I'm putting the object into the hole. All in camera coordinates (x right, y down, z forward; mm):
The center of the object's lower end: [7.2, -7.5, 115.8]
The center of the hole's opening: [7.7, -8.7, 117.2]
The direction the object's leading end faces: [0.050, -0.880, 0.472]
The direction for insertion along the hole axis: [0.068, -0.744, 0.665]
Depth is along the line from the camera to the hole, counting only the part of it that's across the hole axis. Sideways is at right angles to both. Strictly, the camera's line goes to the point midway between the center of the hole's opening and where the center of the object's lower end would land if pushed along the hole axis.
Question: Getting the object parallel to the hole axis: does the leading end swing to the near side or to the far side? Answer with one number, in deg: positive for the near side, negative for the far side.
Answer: -14
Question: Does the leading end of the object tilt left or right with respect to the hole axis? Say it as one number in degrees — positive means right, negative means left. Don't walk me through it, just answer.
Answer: -1
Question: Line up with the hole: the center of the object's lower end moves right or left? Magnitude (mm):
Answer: Right, 0.3 mm
